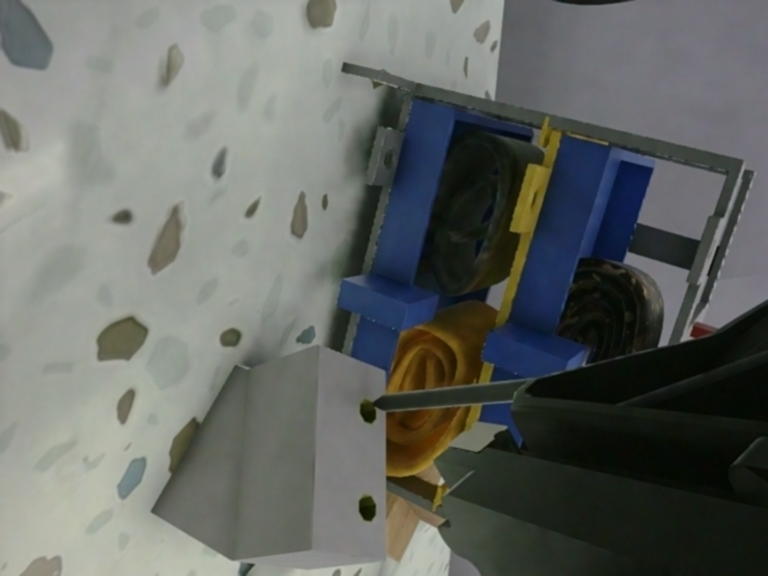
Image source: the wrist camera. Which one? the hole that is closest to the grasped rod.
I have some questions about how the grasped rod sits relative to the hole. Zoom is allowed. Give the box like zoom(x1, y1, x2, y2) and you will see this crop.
zoom(360, 360, 470, 470)
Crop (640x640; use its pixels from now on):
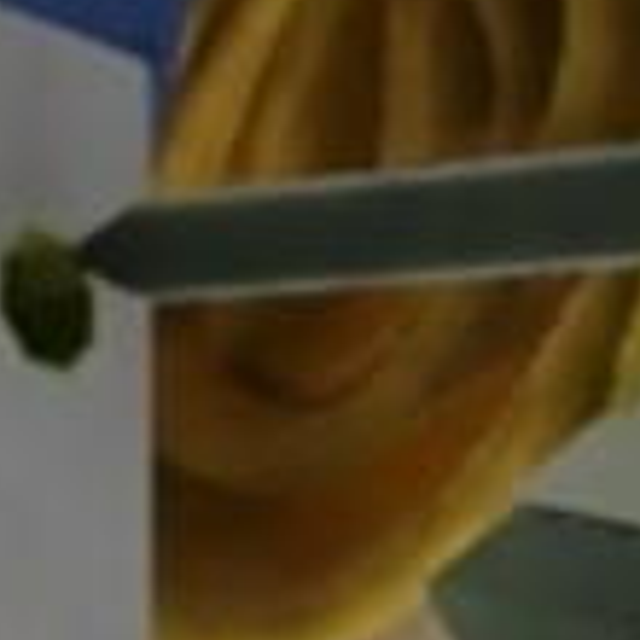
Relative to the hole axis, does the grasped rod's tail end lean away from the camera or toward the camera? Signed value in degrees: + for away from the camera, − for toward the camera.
-16
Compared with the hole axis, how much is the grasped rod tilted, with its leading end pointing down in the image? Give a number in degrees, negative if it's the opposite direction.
-6
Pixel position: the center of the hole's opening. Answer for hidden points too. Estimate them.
(47, 299)
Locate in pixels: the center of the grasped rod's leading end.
(84, 255)
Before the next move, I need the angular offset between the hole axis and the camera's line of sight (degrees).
50
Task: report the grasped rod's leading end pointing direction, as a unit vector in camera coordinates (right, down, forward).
[-0.58, 0.17, 0.79]
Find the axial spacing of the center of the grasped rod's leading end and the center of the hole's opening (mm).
3.7
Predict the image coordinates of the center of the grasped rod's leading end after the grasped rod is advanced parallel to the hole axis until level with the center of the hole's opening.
(42, 267)
